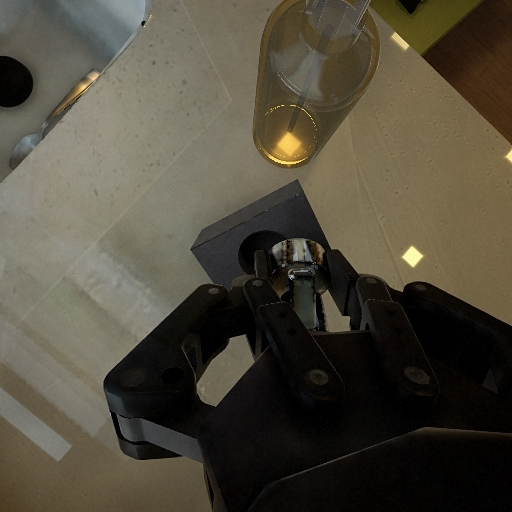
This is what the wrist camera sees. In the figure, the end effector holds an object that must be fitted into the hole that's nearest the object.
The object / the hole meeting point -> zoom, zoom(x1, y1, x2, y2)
zoom(190, 170, 360, 340)
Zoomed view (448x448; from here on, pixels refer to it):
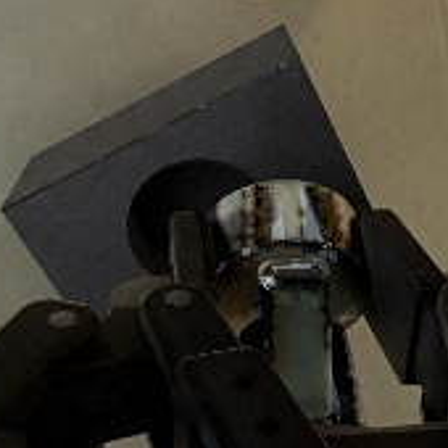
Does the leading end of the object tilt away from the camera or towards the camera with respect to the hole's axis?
Towards
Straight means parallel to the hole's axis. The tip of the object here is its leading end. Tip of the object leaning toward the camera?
Yes
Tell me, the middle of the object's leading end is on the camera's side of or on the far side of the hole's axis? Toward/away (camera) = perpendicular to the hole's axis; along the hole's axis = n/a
Camera's side
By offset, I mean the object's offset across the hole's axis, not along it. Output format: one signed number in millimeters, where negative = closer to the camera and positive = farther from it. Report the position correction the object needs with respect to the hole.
3.8
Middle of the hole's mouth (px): (200, 228)
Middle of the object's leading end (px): (277, 235)
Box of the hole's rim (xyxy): [126, 159, 274, 292]
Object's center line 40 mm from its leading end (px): (295, 387)
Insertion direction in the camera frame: [0.04, -0.43, 0.90]
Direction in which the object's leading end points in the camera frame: [0.01, -0.72, 0.69]
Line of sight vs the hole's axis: 25°
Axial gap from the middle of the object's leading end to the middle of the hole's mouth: 15.2 mm
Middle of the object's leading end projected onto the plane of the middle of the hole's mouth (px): (272, 208)
